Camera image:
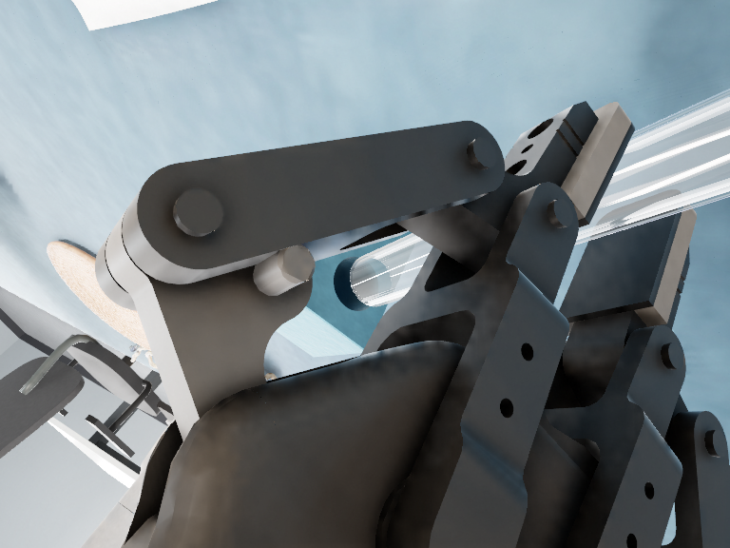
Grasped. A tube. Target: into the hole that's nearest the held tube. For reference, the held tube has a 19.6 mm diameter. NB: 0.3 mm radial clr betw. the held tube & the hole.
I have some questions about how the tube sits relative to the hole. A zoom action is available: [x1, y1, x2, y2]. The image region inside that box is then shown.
[300, 220, 430, 350]
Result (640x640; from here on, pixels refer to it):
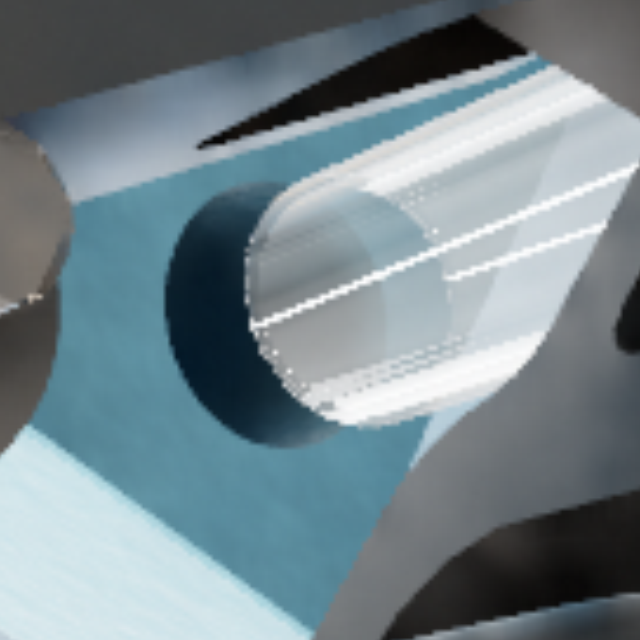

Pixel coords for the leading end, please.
(353, 299)

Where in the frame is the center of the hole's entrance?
(278, 314)

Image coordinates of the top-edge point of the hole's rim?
(245, 183)

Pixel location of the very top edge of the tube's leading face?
(316, 176)

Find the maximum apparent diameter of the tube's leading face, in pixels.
260

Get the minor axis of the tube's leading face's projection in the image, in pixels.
209

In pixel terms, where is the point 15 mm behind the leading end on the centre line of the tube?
(471, 255)

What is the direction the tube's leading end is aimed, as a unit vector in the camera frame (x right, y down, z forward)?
[-0.55, 0.22, 0.81]

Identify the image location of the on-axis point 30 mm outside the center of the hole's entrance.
(540, 247)

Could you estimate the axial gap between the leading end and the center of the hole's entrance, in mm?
2

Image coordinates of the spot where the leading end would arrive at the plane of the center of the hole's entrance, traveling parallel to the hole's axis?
(337, 303)

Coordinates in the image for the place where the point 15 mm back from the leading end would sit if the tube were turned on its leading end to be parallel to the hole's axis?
(479, 267)

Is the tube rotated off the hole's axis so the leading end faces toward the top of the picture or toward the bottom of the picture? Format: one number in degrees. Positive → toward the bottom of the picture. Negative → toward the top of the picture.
+4

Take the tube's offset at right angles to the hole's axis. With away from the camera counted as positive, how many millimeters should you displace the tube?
-6 mm
